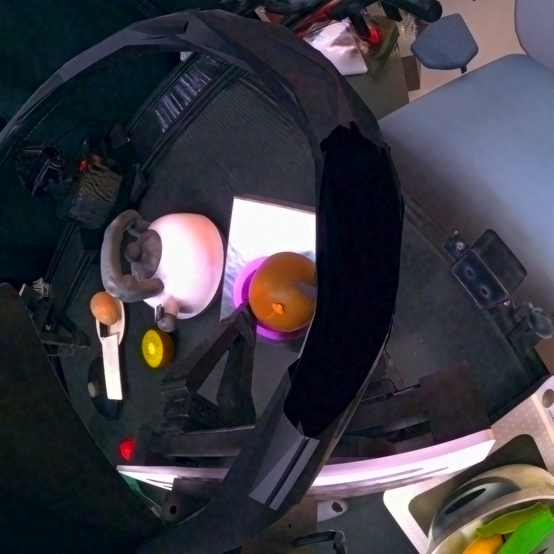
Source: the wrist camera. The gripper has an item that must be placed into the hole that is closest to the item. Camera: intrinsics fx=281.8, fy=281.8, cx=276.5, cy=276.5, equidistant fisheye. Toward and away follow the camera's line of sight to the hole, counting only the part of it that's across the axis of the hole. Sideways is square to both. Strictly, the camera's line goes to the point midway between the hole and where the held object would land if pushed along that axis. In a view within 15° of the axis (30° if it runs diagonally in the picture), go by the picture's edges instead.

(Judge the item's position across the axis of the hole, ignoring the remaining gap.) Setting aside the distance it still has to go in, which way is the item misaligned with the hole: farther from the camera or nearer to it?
Nearer
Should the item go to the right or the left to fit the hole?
It should go to the left.
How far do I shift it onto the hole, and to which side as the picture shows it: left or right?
3.0 mm to the left
